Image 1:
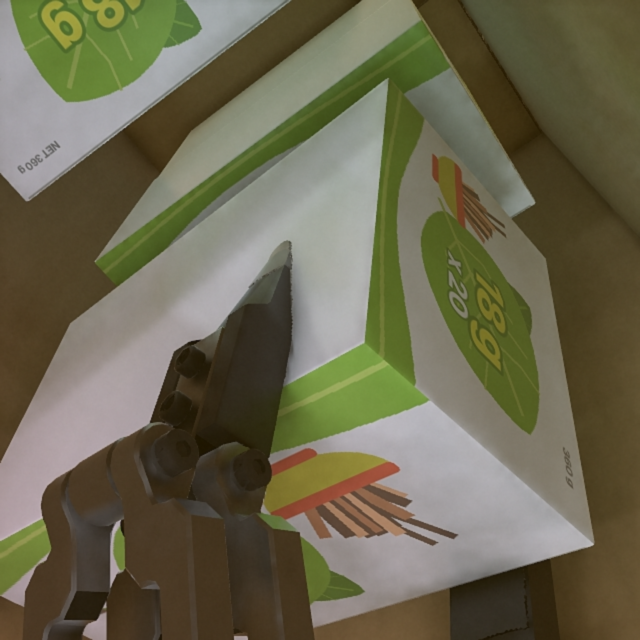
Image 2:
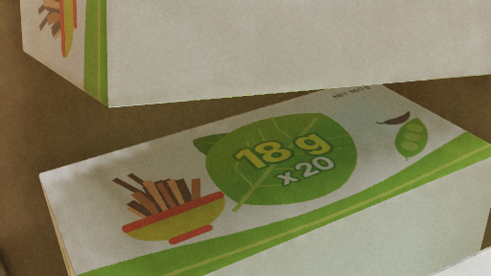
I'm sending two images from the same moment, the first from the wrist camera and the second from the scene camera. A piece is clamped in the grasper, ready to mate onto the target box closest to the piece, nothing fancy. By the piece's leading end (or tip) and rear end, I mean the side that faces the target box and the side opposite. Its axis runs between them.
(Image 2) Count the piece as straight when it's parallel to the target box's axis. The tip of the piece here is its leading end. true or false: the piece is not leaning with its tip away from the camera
true
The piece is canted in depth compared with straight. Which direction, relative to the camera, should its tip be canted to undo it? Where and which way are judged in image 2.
Away from the camera
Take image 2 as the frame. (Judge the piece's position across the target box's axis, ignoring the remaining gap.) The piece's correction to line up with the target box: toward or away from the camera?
Toward
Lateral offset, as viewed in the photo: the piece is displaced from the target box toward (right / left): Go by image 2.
Right
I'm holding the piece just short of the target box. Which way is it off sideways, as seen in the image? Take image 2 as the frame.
Right.
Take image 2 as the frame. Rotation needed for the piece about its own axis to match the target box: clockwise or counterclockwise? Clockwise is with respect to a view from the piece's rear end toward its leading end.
clockwise
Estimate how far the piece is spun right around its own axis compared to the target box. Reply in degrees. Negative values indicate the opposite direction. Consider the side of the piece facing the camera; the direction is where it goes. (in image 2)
5.2
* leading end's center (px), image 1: [287, 291]
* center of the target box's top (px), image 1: [307, 234]
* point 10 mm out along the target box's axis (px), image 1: [305, 246]
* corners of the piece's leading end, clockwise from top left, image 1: [70, 321], [389, 74], [546, 256], [224, 429]
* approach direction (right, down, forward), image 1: [0.04, -0.48, 0.87]
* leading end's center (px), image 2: [284, 65]
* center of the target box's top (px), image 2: [270, 160]
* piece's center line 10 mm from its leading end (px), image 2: [286, 32]
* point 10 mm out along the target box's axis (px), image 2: [269, 134]
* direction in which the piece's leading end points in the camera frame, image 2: [-0.06, 0.95, 0.29]
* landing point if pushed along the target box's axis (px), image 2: [285, 150]
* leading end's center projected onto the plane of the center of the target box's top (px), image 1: [295, 250]
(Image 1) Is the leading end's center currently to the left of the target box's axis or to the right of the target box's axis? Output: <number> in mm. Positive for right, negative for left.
-3.4
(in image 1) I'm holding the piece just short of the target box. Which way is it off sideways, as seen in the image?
Left.
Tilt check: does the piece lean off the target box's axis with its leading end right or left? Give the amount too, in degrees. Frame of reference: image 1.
1.6° right
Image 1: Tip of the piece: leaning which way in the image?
Right
